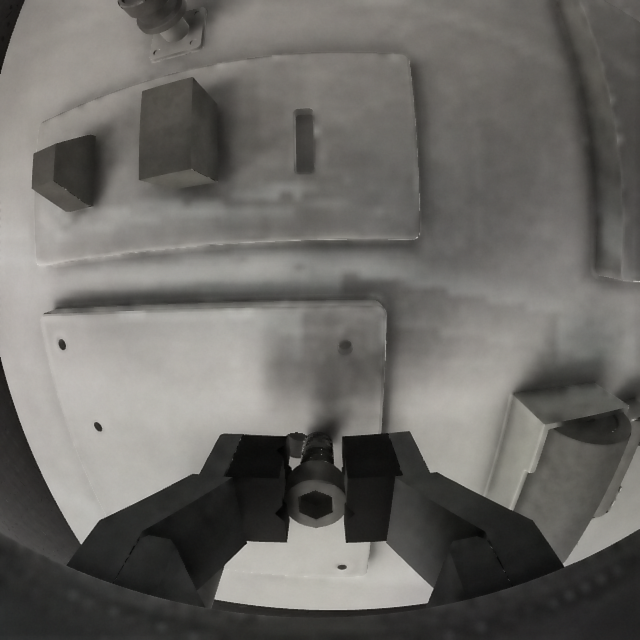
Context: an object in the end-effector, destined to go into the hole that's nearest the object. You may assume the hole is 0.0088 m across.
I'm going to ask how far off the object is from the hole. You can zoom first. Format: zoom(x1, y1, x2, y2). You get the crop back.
zoom(230, 390, 390, 550)
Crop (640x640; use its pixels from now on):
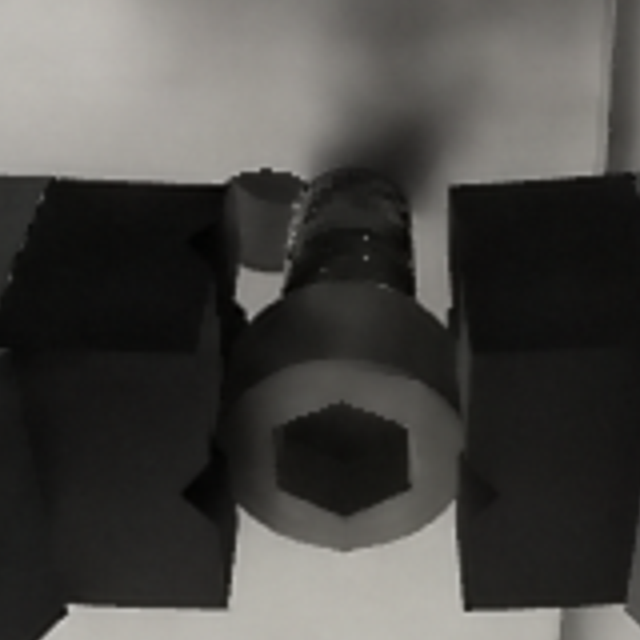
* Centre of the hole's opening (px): [270, 223]
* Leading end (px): [351, 215]
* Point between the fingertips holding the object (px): [345, 270]
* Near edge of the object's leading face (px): [358, 162]
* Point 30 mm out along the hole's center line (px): [216, 542]
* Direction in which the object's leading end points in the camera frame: [0.01, -0.09, 1.00]
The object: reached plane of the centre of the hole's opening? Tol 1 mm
Yes
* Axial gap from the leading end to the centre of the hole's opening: 0.8 mm
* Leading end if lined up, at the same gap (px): [269, 230]
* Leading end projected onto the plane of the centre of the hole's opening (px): [352, 209]
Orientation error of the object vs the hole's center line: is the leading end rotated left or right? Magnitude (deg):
Left, 1 deg
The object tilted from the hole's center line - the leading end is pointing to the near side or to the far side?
Far side
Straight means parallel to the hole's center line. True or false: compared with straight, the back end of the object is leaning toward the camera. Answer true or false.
true
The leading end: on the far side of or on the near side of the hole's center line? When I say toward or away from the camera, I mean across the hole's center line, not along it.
Near side
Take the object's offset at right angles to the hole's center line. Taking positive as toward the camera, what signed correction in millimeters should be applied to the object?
-2.1 mm
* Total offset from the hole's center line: 5.9 mm
